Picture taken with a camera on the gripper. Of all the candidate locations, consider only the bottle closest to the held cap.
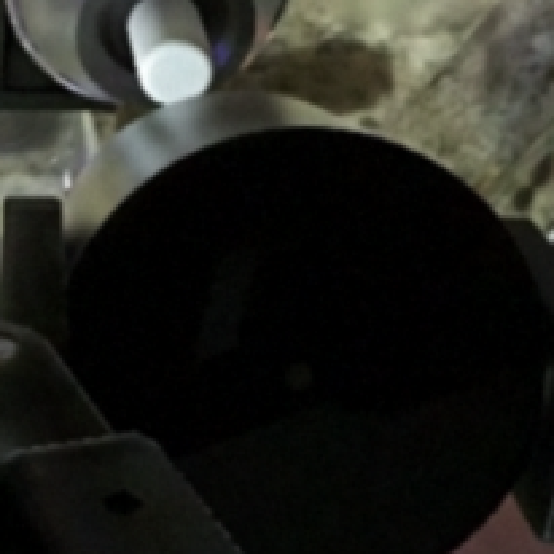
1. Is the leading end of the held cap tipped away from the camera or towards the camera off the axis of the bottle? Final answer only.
away
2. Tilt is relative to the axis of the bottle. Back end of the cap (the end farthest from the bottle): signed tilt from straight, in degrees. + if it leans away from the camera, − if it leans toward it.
-27.3°
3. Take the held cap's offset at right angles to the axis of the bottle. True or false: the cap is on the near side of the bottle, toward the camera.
False
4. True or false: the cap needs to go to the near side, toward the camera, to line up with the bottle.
True
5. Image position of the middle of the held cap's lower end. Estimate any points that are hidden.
(234, 279)
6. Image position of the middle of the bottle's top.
(177, 76)
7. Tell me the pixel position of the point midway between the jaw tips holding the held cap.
(251, 265)
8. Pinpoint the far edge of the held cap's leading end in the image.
(289, 451)
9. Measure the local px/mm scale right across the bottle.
6.4
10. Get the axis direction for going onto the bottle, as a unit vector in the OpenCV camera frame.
[-0.03, -0.60, 0.80]
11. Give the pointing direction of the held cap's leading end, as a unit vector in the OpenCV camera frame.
[0.04, -0.17, 0.99]
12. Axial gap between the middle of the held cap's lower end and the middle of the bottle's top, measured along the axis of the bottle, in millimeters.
40.9 mm
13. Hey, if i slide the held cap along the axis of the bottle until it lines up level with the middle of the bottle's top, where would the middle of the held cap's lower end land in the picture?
(189, 116)
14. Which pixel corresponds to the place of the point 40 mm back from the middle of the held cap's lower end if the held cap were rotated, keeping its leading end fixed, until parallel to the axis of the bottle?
(296, 506)
